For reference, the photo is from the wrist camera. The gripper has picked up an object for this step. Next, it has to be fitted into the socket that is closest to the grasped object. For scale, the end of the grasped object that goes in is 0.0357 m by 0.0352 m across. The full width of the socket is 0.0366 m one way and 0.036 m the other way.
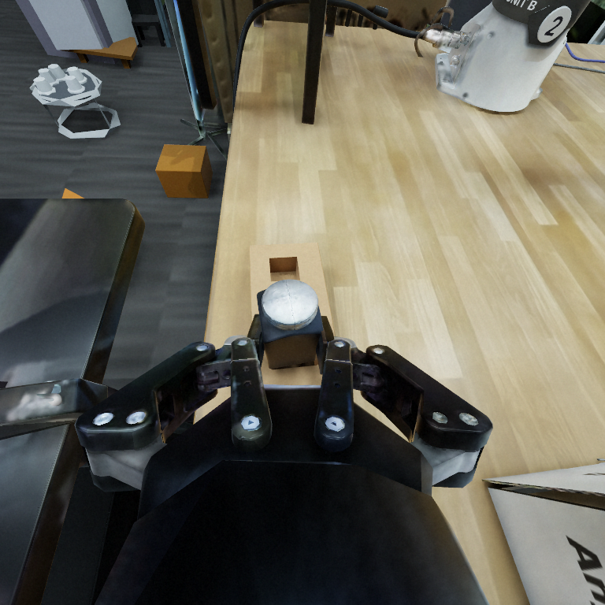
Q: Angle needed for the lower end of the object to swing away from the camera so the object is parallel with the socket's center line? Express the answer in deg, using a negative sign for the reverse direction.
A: +1

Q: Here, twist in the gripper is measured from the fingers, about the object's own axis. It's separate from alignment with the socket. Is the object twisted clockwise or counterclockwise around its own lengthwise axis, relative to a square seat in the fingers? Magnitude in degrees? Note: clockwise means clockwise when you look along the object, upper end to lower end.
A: Counterclockwise, 12°

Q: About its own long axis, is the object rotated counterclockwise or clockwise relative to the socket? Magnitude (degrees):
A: Counterclockwise, 5°

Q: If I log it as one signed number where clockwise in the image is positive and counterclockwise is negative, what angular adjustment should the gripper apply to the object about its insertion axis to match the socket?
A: 5°

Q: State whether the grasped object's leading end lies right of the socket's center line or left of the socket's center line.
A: Left

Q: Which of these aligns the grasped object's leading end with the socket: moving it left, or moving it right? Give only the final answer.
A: Right

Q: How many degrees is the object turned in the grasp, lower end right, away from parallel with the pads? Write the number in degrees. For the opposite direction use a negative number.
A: 0

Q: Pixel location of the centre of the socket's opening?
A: (292, 344)

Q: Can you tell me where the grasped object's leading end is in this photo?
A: (288, 343)

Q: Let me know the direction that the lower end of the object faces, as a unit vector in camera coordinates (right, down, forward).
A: [-0.07, 0.49, 0.87]

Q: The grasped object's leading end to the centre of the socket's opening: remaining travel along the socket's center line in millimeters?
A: 1.1 mm

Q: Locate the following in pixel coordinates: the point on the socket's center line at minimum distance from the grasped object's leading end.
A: (292, 343)

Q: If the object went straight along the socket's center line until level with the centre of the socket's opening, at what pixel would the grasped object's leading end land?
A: (288, 343)
